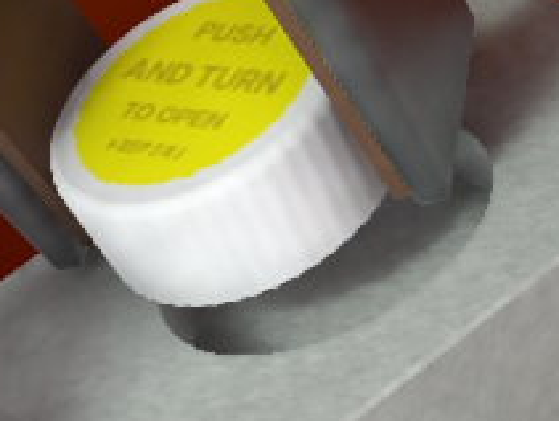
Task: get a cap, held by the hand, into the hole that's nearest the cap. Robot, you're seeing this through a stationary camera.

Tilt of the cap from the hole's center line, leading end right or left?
right

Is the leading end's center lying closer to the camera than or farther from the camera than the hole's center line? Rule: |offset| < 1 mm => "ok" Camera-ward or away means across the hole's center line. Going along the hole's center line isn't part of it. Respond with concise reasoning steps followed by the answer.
Leading end at [255, 181], hole at [322, 231]
Gap along the axis ≈ 3.2 mm
Pushed straight in, it lands at [267, 203]
Its miss has a component of 50.3 px farther from the camera
Scale that way ≈ 4.53 px/mm
Offset = 50.3 / 4.53 = 11.1 mm
Answer: farther

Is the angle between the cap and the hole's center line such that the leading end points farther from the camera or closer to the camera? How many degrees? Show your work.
Leading end at [255, 181]
10 mm back along its center line: [215, 118]
If it were straight, that would be at [218, 111]
The difference has a component of 4.7 px closer to the camera
At about 4.15 px/mm, that's 4.7 / 4.15 = 1.1 mm
Its tail end leans asin(1.1 / 10) = 6° that way, so its leading end points farther from the camera
Answer: 6 degrees farther
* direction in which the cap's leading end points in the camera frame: [0.40, 0.62, 0.67]
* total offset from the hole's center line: 11.8 mm
